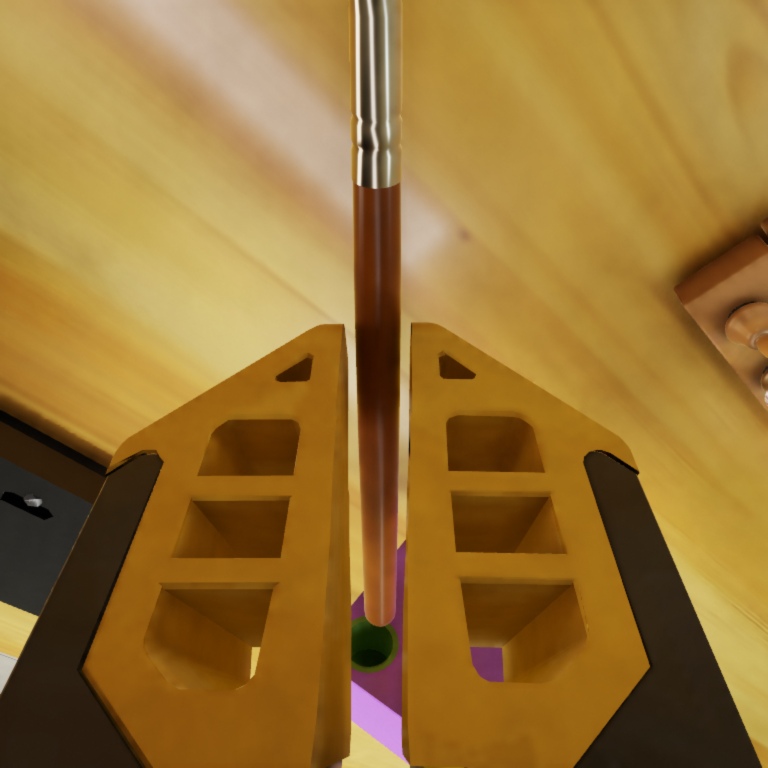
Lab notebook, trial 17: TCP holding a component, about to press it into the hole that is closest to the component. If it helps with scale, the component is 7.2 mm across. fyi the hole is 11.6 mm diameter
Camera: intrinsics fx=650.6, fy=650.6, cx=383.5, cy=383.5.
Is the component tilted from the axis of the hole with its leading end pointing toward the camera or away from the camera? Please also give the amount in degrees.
away, 1°

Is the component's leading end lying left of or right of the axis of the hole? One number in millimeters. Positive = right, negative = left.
2.6

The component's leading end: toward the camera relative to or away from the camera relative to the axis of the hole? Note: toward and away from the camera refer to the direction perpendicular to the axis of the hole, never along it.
away

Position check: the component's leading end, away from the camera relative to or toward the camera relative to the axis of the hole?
away

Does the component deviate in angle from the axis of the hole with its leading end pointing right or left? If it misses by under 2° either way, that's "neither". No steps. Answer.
neither
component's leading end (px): (380, 615)
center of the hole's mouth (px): (368, 643)
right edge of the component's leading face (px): (394, 615)
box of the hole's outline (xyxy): [344, 620, 393, 667]
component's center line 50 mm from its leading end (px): (379, 476)
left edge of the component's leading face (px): (365, 615)
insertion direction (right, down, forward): [-0.02, 0.76, 0.65]
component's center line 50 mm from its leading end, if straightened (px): (383, 473)
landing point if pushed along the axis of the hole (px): (379, 636)
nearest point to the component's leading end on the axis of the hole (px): (368, 622)
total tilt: 1°
